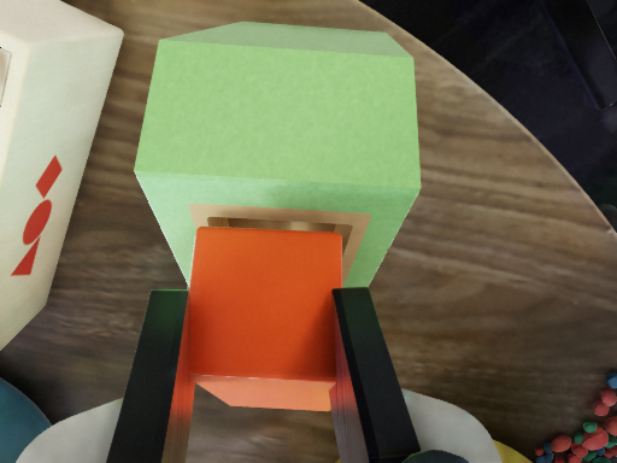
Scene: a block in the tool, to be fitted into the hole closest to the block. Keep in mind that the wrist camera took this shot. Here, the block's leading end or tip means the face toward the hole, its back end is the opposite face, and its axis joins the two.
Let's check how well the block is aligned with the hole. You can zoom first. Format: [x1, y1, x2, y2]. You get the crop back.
[140, 150, 430, 440]
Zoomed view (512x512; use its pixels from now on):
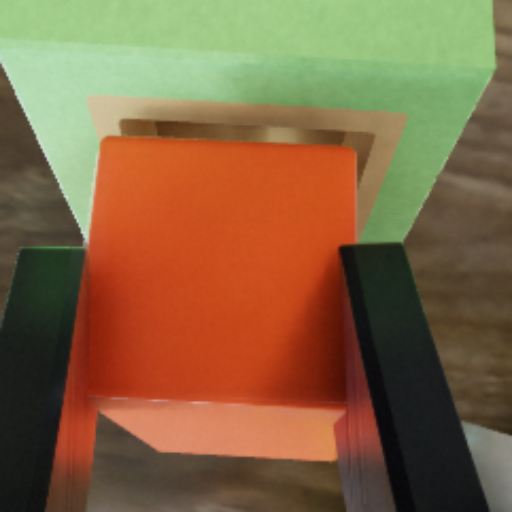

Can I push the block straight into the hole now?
Not yet. Roll the block 4 degrees clockwise, as seen from its back end. Shift the block 3.6 mm to the far side. Then guide it straight in.

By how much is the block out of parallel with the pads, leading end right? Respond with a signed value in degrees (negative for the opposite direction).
6
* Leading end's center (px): (244, 222)
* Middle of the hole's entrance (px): (245, 211)
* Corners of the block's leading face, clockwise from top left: (99, 131), (357, 143), (340, 283), (170, 274)
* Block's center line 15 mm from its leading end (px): (235, 327)
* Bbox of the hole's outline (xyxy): [116, 117, 376, 273]
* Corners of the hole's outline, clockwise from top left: (116, 117), (376, 132), (329, 273), (156, 264)
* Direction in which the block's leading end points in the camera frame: [0.05, -0.92, 0.40]
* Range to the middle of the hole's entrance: 13.7 cm
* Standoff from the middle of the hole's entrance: 2.9 mm
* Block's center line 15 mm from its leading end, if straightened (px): (237, 327)
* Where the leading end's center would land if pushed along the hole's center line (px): (245, 203)
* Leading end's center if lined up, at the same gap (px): (243, 230)
